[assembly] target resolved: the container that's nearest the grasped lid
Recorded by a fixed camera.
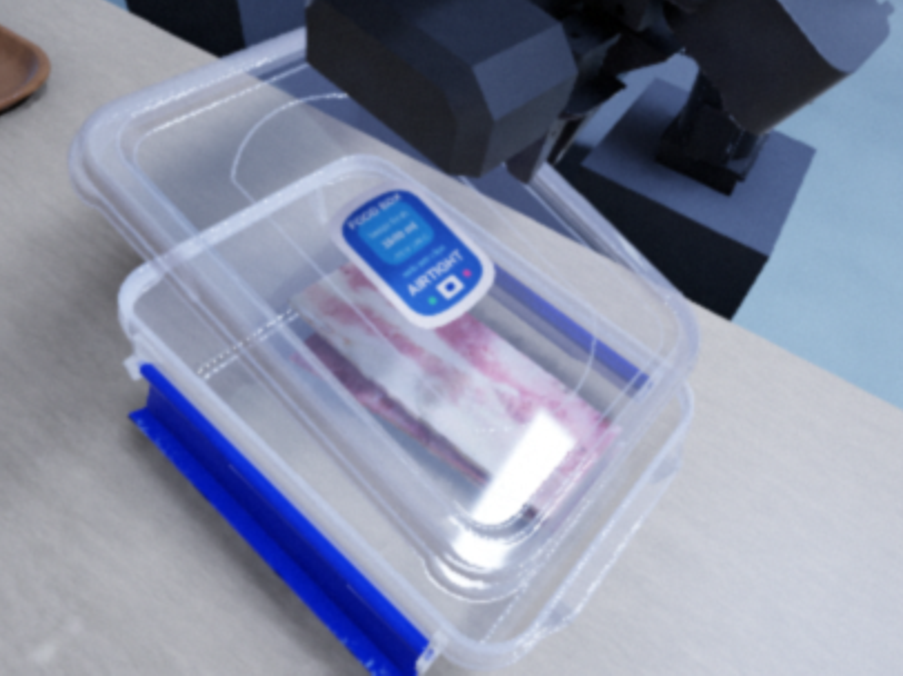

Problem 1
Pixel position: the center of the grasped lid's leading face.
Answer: [417, 261]
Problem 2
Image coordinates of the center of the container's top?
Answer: [414, 342]
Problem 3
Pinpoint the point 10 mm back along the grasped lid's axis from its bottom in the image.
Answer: [423, 248]
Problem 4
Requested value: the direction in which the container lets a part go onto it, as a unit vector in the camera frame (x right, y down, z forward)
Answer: [-0.18, 0.66, 0.73]
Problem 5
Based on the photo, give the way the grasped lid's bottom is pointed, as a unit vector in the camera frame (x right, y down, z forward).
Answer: [-0.38, 0.49, 0.78]
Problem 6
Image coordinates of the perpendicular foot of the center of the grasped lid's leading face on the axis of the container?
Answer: [416, 294]
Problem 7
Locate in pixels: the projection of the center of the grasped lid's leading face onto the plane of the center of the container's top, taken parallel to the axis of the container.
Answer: [415, 310]
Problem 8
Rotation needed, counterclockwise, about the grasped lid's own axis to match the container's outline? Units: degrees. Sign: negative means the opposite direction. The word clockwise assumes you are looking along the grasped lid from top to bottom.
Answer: 0
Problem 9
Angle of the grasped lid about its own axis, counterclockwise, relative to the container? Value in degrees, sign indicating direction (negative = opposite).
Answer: 0
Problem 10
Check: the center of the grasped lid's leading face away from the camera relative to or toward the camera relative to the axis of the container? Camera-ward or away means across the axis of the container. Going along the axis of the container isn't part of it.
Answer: away
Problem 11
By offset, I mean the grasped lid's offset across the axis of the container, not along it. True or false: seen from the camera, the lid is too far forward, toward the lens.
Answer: False
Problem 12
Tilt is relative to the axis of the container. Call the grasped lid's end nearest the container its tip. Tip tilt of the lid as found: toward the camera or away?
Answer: As found, the tip is tilted 11° away from the camera.
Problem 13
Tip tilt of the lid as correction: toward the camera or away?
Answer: As correction, the tip should be tilted 11° toward the camera.
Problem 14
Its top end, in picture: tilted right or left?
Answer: right
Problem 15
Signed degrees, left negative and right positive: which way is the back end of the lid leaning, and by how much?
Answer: +11°
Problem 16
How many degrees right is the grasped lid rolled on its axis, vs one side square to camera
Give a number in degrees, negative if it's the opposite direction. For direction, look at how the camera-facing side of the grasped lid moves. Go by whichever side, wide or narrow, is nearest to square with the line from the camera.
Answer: -26
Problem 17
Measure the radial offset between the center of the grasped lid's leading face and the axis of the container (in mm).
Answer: 15.3
